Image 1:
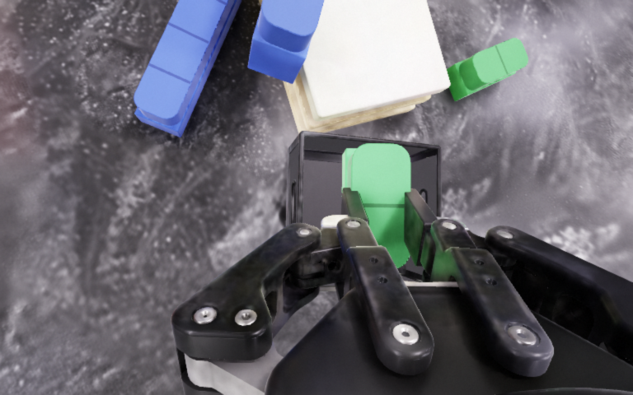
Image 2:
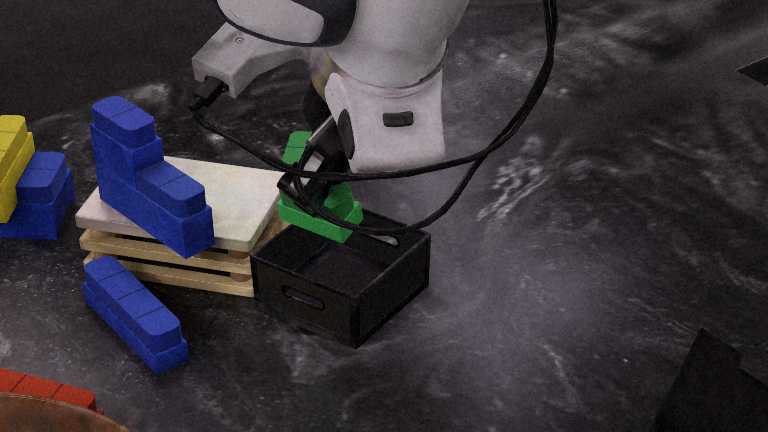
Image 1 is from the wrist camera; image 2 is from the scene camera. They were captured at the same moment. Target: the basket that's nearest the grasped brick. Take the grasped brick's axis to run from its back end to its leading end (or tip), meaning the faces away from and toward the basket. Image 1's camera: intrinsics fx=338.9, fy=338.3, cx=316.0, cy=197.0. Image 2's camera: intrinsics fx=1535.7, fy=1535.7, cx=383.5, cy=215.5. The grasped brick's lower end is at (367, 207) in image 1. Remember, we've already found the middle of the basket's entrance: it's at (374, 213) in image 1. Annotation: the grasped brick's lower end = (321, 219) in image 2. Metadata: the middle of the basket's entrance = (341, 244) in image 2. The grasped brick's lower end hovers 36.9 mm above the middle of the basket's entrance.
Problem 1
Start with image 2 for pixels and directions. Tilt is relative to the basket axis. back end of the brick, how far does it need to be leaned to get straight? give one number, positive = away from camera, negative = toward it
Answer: +12°
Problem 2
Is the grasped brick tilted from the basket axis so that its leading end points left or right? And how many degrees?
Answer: 8° right
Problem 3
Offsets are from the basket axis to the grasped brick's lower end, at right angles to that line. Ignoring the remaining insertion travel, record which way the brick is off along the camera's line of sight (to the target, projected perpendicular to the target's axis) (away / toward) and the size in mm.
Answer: Toward, 15 mm
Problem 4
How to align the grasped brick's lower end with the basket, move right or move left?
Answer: Right
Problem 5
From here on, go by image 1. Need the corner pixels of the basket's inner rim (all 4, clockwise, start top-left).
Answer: (304, 134), (439, 147), (438, 285), (299, 289)
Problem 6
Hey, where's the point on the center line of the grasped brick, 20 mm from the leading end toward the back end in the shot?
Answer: (374, 206)
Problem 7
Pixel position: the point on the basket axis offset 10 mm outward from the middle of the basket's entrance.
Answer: (380, 213)
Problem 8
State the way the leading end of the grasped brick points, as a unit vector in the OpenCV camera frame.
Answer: [-0.02, 0.05, 1.00]
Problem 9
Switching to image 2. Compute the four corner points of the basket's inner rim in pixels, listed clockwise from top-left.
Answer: (253, 255), (328, 196), (427, 233), (355, 296)
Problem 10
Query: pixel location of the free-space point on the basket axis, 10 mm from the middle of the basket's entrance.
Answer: (341, 234)
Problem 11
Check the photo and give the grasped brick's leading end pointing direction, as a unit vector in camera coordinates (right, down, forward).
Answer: [0.14, 0.69, 0.71]
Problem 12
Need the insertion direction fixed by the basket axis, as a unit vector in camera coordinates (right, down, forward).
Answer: [0.02, 0.83, 0.56]
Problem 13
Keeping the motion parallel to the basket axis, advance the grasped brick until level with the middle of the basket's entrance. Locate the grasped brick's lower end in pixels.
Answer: (323, 255)
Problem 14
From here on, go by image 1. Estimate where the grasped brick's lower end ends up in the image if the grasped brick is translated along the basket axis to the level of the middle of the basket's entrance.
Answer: (346, 208)
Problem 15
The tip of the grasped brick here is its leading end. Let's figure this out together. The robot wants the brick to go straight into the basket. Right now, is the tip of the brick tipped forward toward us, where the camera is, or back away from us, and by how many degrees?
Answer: Back away from us, 14 degrees.
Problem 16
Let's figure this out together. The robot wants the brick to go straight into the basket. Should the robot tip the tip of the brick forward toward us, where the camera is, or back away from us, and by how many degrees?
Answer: Forward toward us, 14 degrees.
